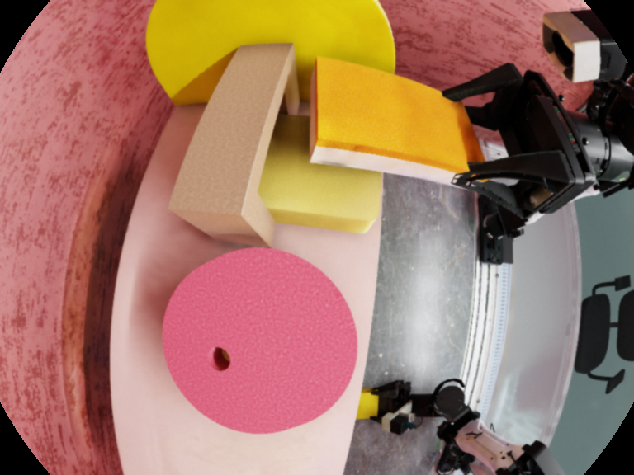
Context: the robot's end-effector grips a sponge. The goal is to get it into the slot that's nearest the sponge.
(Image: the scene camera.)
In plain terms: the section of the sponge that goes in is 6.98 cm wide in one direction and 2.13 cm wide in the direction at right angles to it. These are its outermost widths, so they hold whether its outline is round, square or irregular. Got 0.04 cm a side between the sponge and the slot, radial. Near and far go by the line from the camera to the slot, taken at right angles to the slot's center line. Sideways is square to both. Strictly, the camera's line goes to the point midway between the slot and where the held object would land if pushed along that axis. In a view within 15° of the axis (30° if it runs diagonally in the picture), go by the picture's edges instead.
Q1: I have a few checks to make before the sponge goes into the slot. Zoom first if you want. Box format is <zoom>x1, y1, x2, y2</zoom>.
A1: <zoom>210, 0, 590, 380</zoom>
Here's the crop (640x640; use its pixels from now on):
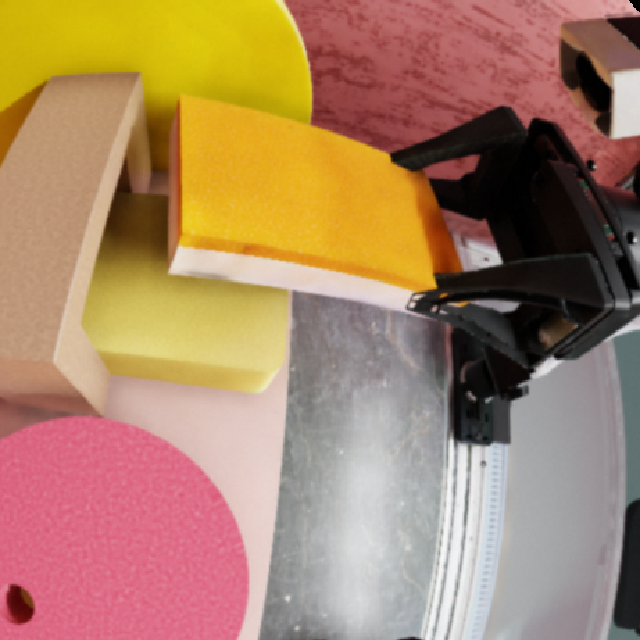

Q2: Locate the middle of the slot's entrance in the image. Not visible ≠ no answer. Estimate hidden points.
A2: (110, 245)

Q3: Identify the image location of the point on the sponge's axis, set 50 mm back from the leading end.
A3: (308, 200)

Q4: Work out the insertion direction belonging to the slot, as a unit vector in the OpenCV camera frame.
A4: [-0.99, -0.11, 0.04]

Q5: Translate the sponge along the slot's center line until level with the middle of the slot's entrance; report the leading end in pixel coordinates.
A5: (115, 170)

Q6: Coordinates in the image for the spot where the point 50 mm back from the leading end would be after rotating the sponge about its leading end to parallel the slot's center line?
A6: (323, 191)

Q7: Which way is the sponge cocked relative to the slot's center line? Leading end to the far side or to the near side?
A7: near side

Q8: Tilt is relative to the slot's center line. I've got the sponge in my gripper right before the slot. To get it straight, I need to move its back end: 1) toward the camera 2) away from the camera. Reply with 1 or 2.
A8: 1

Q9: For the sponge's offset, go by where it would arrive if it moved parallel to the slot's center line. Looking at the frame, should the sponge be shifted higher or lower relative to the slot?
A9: Lower

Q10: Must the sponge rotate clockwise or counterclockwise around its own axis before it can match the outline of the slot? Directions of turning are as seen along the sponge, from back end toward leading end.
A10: counterclockwise

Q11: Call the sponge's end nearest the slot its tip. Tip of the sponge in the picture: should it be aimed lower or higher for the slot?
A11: lower
